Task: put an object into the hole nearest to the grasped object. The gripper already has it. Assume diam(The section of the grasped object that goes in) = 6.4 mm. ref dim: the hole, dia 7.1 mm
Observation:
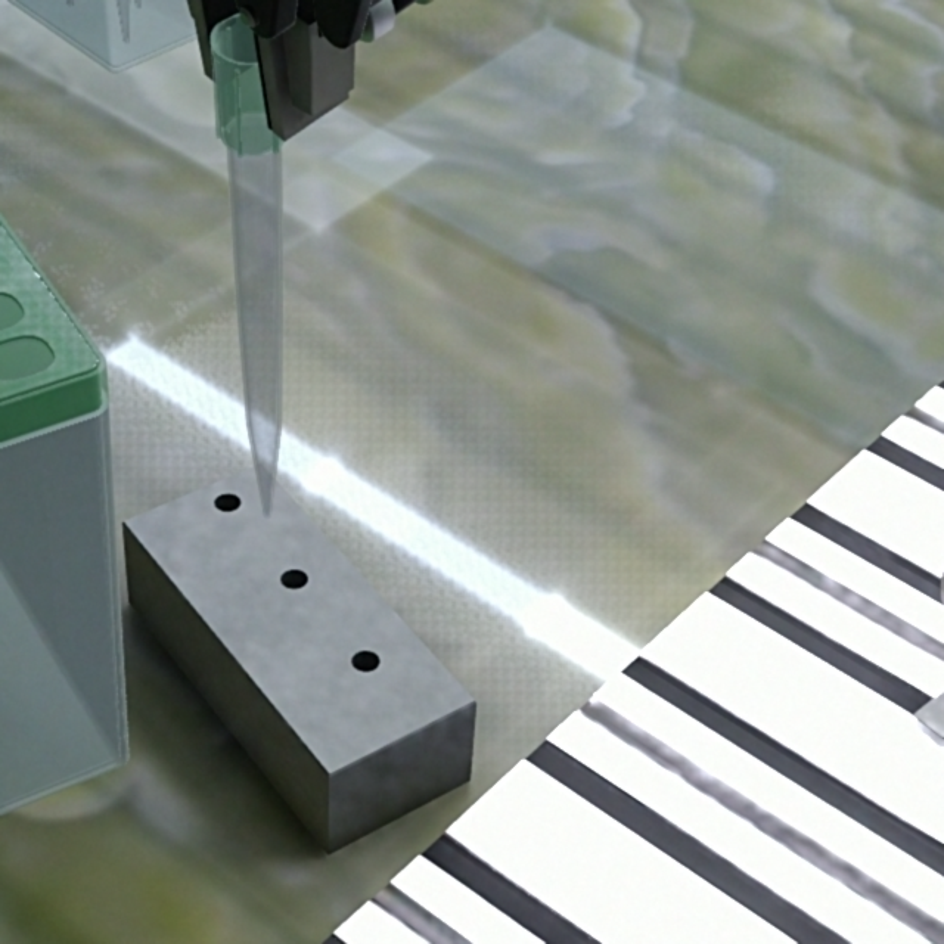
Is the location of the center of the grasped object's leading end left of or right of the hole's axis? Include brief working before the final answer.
Bottom at (267, 515), hole at (294, 579)
Gap along the axis ≈ 25.9 mm
Pushed straight in, it lands at (269, 589)
Its miss has a component of 25.4 px left
Scale that way ≈ 3.97 px/mm
Offset = 25.4 / 3.97 = 6.4 mm
Answer: left
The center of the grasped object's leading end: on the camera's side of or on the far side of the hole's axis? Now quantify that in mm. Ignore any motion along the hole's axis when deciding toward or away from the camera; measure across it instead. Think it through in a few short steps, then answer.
Bottom at (267, 515), hole at (294, 579)
Gap along the axis ≈ 25.9 mm
Pushed straight in, it lands at (269, 589)
Its miss has a component of 9.4 px towards the camera
Scale that way ≈ 2.85 px/mm
Offset = 9.4 / 2.85 = 3.3 mm
Answer: camera's side, 3.3 mm
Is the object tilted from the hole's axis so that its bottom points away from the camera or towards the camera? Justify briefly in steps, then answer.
Bottom at (267, 515)
50 mm back along its center line: (262, 383)
If it were straight, that would be at (264, 358)
The difference has a component of 23.0 px towards the camera
At about 2.86 px/mm, that's 23.0 / 2.86 = 8.0 mm
Its rear end leans asin(8.0 / 50) = 9° that way, so its bottom points away from the camera
Answer: away
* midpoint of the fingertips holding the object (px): (275, 81)
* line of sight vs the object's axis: 37°
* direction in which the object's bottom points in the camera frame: [-0.05, 0.61, 0.79]
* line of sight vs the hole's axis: 44°
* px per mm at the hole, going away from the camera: 2.8
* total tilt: 9°
